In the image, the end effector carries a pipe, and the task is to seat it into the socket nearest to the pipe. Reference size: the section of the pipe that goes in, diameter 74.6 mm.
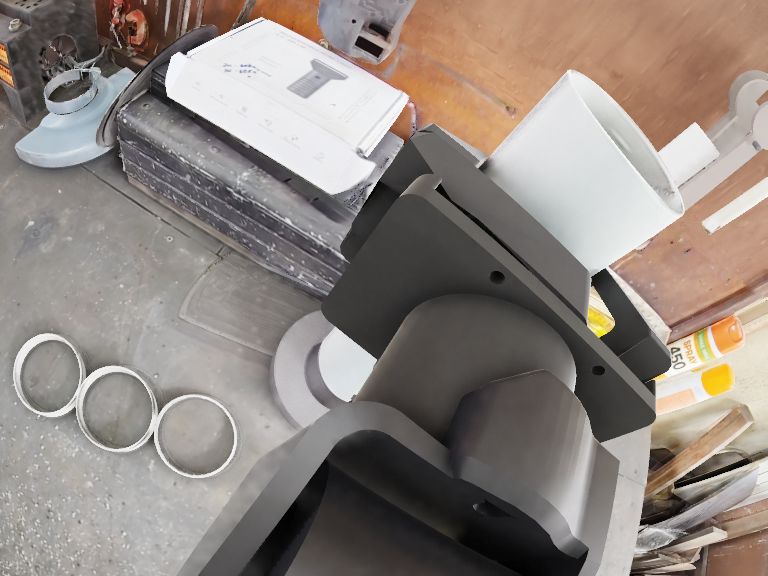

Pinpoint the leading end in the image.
[354, 364]
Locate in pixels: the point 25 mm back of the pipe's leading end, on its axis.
[365, 356]
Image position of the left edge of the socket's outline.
[303, 367]
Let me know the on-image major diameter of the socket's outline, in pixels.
80
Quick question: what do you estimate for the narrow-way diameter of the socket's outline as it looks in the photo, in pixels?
73
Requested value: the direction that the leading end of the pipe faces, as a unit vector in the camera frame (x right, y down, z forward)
[-0.43, 0.45, 0.79]
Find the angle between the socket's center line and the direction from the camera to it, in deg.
23
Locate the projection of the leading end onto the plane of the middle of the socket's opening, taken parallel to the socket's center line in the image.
[352, 366]
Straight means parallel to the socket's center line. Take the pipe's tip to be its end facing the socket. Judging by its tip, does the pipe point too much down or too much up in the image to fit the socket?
down
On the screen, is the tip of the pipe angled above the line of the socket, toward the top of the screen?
No
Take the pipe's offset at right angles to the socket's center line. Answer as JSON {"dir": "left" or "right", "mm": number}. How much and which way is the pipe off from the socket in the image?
{"dir": "right", "mm": 9}
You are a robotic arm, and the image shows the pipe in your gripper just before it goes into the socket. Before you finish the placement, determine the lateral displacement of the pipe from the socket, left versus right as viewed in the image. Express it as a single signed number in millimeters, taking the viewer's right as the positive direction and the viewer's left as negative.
+9 mm
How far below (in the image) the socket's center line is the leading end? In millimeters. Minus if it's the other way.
-7
